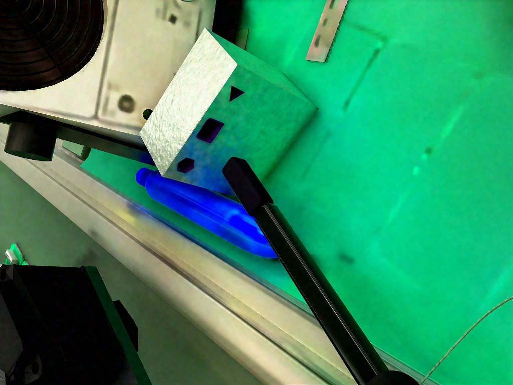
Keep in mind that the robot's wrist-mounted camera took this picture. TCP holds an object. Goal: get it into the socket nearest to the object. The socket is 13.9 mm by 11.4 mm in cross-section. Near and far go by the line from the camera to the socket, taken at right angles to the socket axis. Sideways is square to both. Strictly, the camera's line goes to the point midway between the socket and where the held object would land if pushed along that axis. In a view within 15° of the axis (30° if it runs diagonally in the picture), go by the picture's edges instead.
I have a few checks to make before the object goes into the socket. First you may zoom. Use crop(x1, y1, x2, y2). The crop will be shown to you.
crop(170, 100, 300, 230)
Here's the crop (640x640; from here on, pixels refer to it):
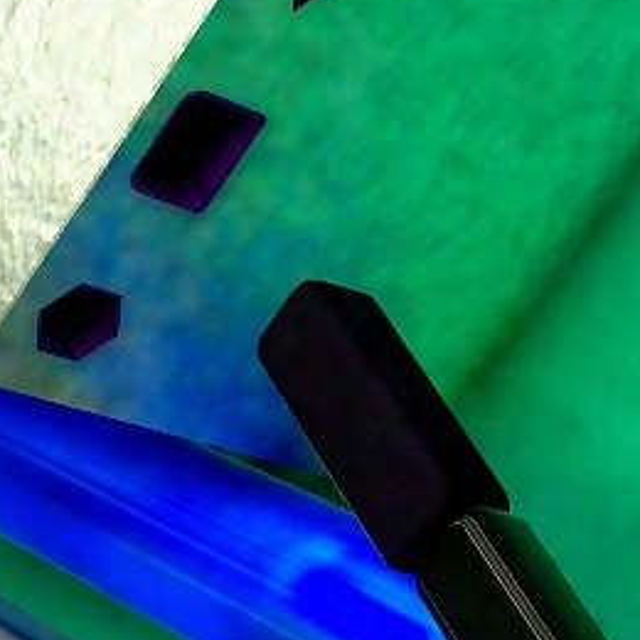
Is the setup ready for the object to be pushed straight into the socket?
No. Swing the object's tail end 2 degrees nearer to the camera, pivoting on its leading end. Twist it 2 degrees clockwise, as seen from its tail end. Shift the object 2 mm nearer to the camera. Then push it straight in.
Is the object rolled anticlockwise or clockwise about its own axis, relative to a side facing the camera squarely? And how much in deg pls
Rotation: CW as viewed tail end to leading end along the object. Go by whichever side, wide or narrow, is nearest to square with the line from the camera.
30 degrees anticlockwise
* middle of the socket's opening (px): [196, 151]
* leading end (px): [304, 315]
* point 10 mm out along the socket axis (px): [229, 198]
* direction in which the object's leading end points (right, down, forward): [-0.44, -0.67, 0.59]
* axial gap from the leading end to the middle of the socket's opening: 30 mm
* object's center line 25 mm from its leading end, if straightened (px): [401, 455]
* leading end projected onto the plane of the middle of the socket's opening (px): [201, 165]
